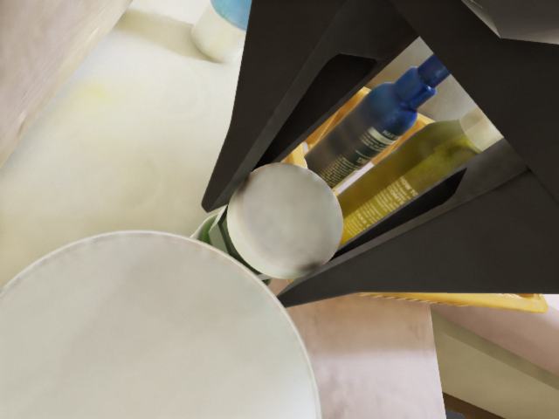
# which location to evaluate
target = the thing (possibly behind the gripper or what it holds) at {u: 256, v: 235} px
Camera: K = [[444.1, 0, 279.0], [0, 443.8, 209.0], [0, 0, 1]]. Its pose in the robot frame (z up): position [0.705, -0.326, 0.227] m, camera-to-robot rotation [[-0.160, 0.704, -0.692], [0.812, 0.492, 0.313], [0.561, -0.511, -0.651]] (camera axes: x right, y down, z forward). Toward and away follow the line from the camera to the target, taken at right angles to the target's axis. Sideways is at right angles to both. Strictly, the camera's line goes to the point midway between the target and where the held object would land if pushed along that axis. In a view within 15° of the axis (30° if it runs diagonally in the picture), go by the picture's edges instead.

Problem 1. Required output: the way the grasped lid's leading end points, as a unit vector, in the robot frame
[-0.25, 0.13, -0.96]
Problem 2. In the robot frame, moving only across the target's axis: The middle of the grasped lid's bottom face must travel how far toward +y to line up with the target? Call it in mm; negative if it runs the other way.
-1.1
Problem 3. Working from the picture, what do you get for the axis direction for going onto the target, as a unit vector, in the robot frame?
[0.00, 0.00, -1.00]
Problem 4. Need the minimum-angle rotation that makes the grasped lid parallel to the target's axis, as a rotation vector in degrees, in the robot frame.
[-8, -14, 0]
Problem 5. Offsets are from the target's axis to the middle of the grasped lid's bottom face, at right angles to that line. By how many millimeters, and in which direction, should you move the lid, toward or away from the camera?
2.2 mm away from the camera
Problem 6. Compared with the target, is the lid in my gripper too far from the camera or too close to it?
It's too close to the camera.
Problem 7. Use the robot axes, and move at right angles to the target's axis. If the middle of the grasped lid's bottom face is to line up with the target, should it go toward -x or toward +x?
-x
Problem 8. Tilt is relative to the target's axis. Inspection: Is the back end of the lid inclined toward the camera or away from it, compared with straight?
The back end is inclined 16.3° toward the camera.
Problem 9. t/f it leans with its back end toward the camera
true
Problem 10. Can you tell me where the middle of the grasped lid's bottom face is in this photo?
(280, 224)
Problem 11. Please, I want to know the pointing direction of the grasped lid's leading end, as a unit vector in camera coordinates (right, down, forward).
[-0.39, 0.38, 0.84]
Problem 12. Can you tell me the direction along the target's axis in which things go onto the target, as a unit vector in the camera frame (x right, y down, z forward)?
[-0.56, 0.51, 0.65]
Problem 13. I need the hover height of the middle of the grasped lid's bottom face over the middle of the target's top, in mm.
12.5 mm
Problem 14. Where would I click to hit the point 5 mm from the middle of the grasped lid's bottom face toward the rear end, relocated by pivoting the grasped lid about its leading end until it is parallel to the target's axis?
(290, 215)
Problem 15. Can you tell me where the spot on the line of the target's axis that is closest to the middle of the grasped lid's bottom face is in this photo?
(279, 215)
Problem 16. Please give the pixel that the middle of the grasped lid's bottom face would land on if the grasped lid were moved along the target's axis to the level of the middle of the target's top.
(257, 244)
